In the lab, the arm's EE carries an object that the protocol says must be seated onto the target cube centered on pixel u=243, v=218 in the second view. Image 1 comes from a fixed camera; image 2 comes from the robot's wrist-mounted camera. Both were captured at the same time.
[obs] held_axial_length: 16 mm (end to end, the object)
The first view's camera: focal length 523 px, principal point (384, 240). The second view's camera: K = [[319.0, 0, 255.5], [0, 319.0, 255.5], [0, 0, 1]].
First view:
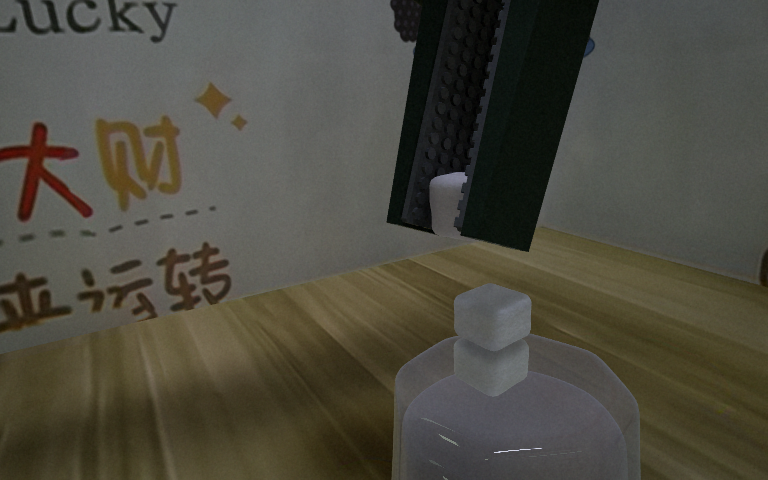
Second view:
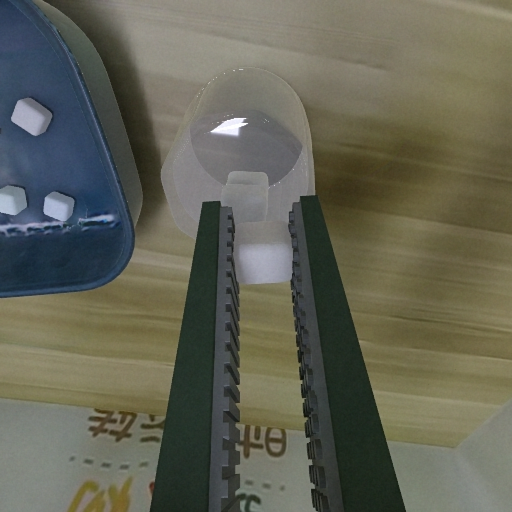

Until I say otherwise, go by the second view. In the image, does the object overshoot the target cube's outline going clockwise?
No.

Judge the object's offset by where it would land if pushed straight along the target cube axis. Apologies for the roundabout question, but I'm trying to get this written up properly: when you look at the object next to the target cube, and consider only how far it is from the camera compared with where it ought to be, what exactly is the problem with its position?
It's too close to the camera

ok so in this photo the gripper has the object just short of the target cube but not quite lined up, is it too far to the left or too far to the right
too far to the right
